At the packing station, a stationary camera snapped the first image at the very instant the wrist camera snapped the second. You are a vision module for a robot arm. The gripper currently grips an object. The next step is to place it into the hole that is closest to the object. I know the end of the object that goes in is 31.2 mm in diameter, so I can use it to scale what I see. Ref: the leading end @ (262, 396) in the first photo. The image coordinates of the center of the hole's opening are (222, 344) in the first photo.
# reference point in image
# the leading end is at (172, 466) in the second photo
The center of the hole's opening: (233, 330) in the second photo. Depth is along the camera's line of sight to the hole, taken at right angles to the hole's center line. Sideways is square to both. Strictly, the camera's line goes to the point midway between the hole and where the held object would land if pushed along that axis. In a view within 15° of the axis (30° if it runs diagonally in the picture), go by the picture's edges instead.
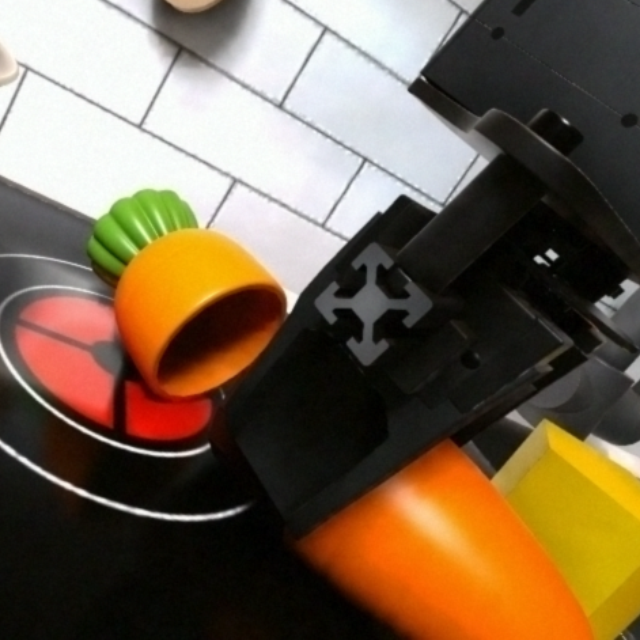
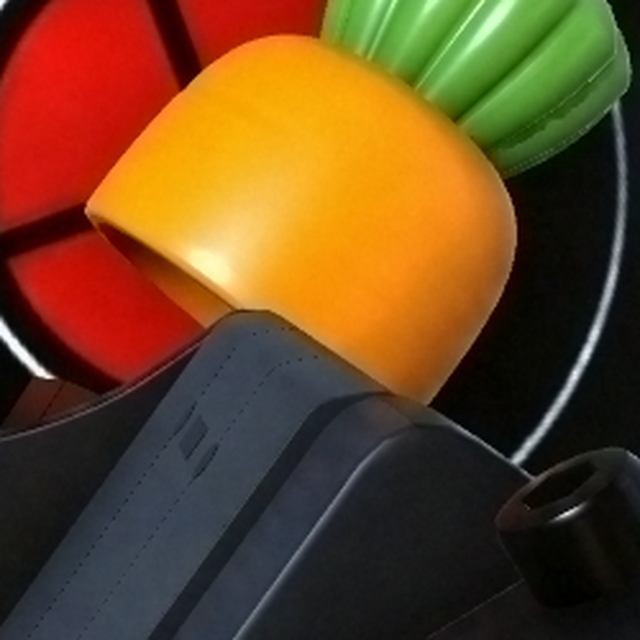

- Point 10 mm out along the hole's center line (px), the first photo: (246, 377)
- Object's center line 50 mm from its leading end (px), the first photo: (473, 583)
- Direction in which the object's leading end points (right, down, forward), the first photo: [-0.66, -0.48, 0.58]
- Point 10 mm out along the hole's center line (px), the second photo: (168, 412)
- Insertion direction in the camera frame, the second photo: [0.63, -0.78, 0.04]
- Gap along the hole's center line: 13.9 mm
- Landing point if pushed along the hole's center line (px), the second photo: (261, 355)
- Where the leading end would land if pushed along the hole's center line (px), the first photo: (228, 350)
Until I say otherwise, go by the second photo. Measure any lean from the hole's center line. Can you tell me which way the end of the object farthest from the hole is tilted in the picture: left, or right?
Right
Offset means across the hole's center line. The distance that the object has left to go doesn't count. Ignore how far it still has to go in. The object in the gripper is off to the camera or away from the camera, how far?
Away from the camera, 2.5 mm.
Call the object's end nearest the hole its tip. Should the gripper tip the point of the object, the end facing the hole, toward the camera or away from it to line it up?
Toward the camera
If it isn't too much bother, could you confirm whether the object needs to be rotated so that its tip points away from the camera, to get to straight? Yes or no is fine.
No
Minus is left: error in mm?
3.5 mm
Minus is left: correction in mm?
-3.5 mm
